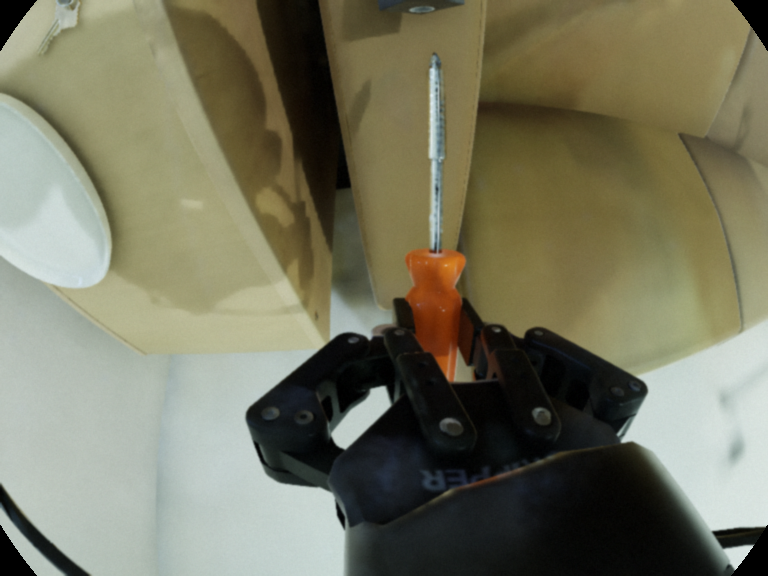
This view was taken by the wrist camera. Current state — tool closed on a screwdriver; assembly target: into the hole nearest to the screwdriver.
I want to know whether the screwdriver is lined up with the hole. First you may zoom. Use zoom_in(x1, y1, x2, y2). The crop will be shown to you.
zoom_in(330, 0, 490, 160)
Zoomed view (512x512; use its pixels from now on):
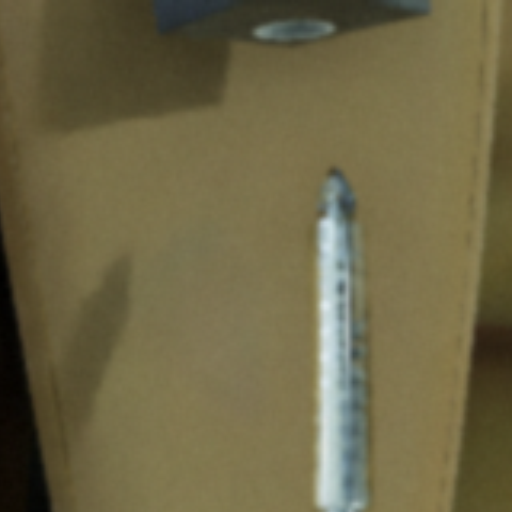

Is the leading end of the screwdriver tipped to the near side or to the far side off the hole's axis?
Far side

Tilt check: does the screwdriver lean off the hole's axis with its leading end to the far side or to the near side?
Far side

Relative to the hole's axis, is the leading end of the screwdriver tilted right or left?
Right

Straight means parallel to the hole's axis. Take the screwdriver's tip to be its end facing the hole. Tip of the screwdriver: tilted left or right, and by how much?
Right by 3°

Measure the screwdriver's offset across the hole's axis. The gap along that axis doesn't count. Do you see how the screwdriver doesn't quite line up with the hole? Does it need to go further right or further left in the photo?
It needs to go further left.

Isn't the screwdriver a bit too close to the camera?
Yes

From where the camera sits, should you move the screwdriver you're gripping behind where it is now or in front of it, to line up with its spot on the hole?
Behind
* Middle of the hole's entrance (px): [294, 30]
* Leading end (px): [334, 168]
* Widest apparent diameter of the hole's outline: 68 px
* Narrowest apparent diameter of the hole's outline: 14 px
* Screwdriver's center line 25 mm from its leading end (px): [339, 307]
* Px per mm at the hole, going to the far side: 1.3
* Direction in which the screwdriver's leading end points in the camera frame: [-0.01, -0.96, -0.29]
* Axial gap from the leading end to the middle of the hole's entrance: 26 mm
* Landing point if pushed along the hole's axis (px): [317, 18]
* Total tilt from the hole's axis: 21°
